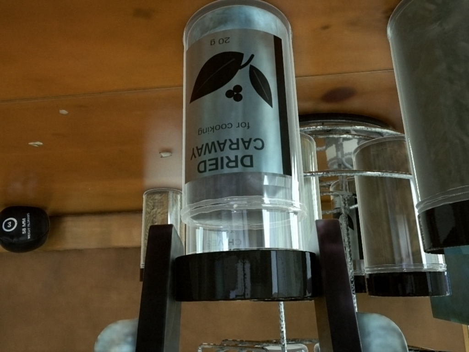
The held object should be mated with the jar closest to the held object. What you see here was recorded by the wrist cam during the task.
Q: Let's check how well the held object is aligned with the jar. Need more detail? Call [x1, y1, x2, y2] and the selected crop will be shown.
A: [150, 112, 390, 352]
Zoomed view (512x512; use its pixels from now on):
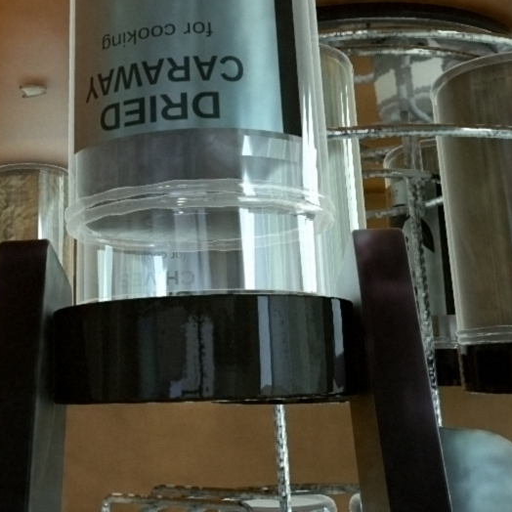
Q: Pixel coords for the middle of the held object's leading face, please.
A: (202, 310)
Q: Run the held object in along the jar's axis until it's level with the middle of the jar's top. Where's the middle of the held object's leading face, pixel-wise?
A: (202, 297)
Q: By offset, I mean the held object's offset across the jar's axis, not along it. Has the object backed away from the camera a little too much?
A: No
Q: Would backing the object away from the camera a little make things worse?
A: No
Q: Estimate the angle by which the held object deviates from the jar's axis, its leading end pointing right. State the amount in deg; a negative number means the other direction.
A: 0.0
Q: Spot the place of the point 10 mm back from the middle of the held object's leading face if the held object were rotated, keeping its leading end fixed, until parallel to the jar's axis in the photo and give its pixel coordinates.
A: (205, 380)
